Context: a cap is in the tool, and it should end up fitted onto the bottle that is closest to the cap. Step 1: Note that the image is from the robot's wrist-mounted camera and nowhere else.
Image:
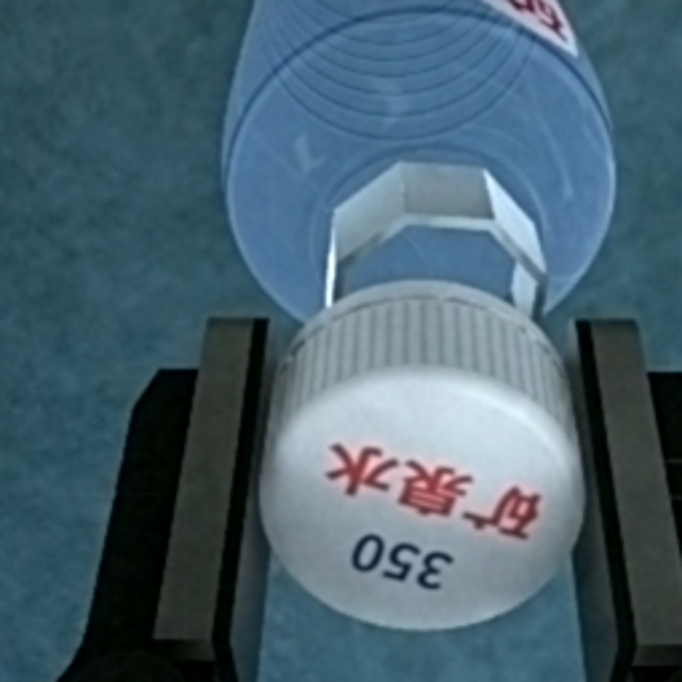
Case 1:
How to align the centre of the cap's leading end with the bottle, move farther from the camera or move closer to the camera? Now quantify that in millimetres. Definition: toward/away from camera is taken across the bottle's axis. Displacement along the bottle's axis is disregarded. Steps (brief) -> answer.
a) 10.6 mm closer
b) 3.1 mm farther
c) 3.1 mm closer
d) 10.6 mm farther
Leading end at [420, 407], bottle at [436, 309]
Gap along the axis ≈ 13.9 mm
Pushed straight on, it lands at [413, 334]
Its miss has a component of 21.8 px farther from the camera
Scale that way ≈ 6.95 px/mm
Offset = 21.8 / 6.95 = 3.1 mm
Final answer: c

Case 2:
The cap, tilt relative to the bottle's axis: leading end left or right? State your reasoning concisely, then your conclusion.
Leading end at [420, 407]
10 mm back along its center line: [421, 466]
If it were straight, that would be at [426, 468]
The difference has a component of 5.1 px left
At about 9.65 px/mm, that's 5.1 / 9.65 = 0.5 mm
Its back end leans asin(0.5 / 10) = 3° that way, so its leading end points right
Final answer: Right

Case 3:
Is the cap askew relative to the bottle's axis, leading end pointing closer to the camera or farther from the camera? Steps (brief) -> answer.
If it were straight, the cap would be seen about 38° from end-on
It's seen about 37° from end-on
Its back end leans 38 - 37 = 1° closer to the camera, so its leading end points farther from the camera
Final answer: Farther
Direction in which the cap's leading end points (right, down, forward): [0.02, -0.39, 0.92]
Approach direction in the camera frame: [-0.03, -0.41, 0.91]
